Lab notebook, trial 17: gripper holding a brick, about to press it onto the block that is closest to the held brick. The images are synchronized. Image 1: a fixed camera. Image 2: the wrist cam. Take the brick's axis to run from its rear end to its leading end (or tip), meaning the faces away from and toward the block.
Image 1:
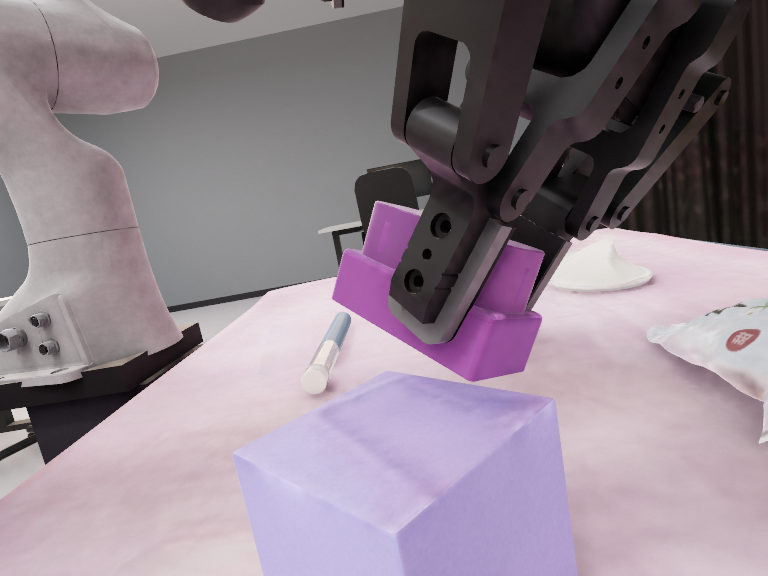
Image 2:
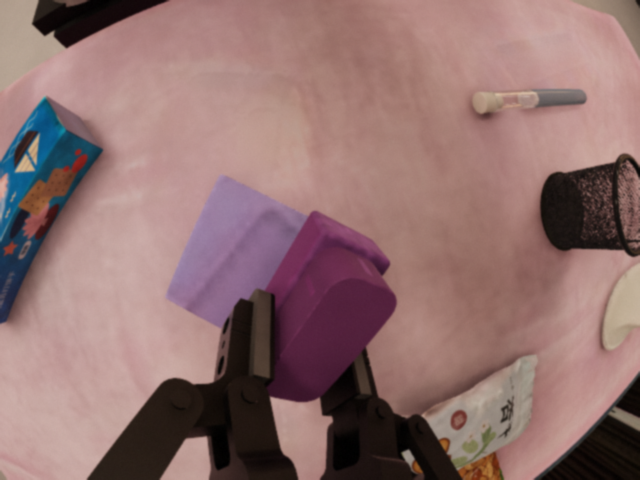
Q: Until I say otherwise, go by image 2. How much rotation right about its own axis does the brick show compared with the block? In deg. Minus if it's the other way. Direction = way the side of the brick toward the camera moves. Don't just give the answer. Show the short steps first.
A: Across its leading end, its midline runs from (273, 275) to (334, 299)
Matched to the block, that would run from (272, 276) to (334, 298)
So it's rolled about 1° right
Answer: 1

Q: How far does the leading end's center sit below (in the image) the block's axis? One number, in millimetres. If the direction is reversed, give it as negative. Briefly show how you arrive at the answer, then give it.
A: Leading end at (305, 288), block at (250, 268)
Gap along the axis ≈ 19.9 mm
Pushed straight on, it lands at (301, 281)
Its miss has a component of 13.6 px down in the image
Scale that way ≈ 2.08 px/mm
Offset = 13.6 / 2.08 = 6.5 mm
Answer: 6.5

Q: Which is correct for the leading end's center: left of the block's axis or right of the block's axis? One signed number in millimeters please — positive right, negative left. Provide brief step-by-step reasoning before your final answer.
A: Leading end at (305, 288), block at (250, 268)
Gap along the axis ≈ 19.9 mm
Pushed straight on, it lands at (301, 281)
Its miss has a component of 51.3 px right
Scale that way ≈ 2.09 px/mm
Offset = 51.3 / 2.09 = 24.5 mm
Answer: 24.5

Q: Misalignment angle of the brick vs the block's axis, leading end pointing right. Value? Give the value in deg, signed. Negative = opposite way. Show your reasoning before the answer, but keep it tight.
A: Leading end at (305, 288)
30 mm back along its center line: (320, 337)
If it were straight, that would be at (313, 303)
The difference has a component of 8.1 px right
At about 3.04 px/mm, that's 8.1 / 3.04 = 2.7 mm
Its rear end leans asin(2.7 / 30) = 5° that way, so its leading end points left
Answer: -5

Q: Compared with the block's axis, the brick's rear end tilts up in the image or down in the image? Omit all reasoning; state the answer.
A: down
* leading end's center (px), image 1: (421, 332)
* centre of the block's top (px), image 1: (390, 424)
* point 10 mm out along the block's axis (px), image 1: (384, 392)
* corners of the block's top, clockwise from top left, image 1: (229, 451), (386, 368), (556, 396), (398, 538)
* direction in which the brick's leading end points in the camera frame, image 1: [-0.26, 0.94, 0.22]
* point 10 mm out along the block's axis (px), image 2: (248, 270)
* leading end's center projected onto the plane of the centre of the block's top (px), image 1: (431, 388)

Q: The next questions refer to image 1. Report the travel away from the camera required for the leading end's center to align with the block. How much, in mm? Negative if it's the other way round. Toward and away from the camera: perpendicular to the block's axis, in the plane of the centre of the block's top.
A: -20.8
